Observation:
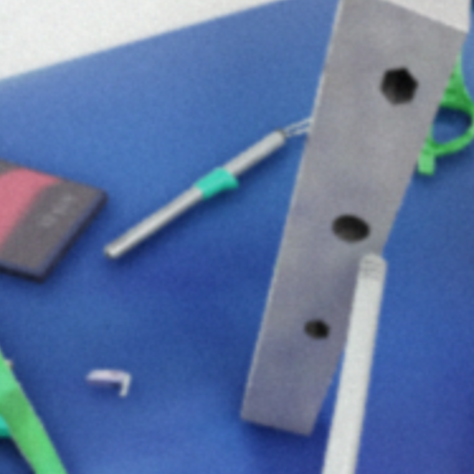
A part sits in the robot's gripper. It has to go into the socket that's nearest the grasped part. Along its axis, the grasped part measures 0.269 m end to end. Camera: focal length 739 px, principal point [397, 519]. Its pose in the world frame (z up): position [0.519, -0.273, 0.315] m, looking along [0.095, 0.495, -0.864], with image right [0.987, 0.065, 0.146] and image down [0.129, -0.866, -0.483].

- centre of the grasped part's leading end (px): [374, 260]
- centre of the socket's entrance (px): [351, 228]
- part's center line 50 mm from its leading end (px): [356, 396]
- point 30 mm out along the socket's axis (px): [341, 296]
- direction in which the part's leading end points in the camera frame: [0.09, -0.91, 0.42]
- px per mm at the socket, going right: 3.2
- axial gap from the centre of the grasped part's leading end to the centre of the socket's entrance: 13.4 mm
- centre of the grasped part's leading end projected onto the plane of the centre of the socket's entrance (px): [377, 231]

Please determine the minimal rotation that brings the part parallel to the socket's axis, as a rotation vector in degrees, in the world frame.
[-5, 0, 0]

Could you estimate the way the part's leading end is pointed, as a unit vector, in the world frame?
[0.01, 1.00, 0.09]

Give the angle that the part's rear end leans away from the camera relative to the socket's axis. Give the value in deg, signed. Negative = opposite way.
5

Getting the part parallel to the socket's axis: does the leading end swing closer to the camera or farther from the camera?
farther

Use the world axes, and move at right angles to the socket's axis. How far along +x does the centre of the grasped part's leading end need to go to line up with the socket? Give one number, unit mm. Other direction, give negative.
-8.5
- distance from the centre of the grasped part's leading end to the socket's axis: 8.5 mm
